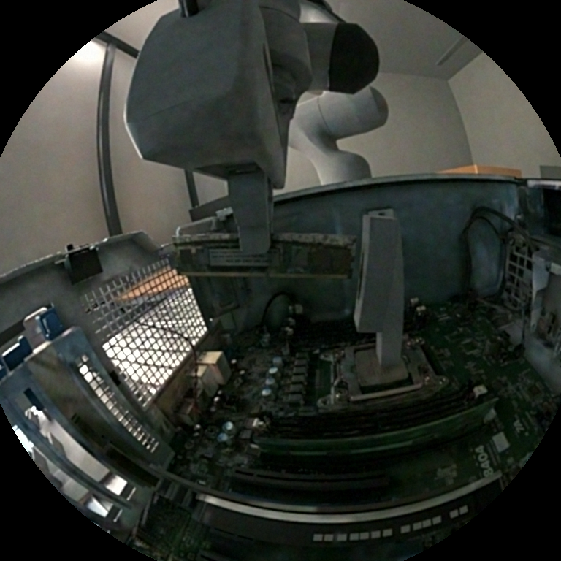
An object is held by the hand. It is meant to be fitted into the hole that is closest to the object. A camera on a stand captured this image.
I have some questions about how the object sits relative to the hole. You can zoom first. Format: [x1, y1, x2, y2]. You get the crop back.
[210, 170, 390, 350]
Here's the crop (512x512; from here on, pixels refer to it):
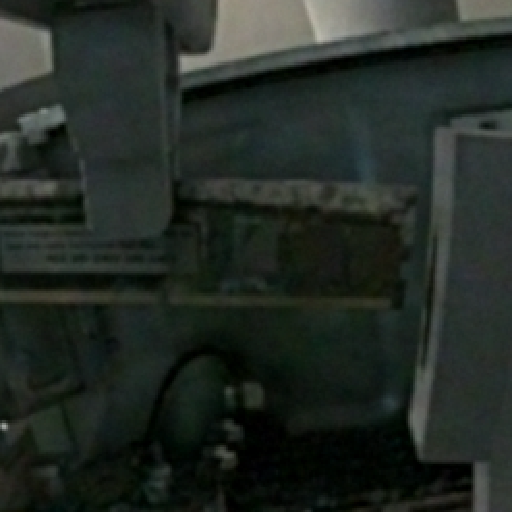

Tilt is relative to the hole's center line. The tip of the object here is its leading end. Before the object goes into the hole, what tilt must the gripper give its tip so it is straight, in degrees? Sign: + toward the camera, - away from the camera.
+7.5°

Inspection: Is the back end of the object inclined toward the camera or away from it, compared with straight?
The back end is inclined 7.5° toward the camera.

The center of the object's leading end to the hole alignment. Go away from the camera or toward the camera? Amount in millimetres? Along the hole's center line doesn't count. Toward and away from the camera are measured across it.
Hard to tell from this view: somewhere between 11 mm toward and 0 mm. A closer look or another angle would help.

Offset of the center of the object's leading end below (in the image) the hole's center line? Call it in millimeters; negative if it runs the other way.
-13

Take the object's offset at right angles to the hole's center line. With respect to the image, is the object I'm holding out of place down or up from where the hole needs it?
up

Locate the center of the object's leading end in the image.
[409, 250]

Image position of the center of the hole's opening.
[429, 306]

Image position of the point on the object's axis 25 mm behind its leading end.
[311, 246]

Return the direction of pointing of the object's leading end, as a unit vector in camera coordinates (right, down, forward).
[1.00, 0.02, -0.05]

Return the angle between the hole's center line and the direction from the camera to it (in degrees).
78.2

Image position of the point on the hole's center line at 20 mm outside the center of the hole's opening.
[348, 303]

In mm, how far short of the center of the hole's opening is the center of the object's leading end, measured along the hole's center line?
4 mm

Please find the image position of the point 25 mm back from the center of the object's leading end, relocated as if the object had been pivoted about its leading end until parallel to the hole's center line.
[310, 246]

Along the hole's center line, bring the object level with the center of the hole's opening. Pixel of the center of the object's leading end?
[426, 250]
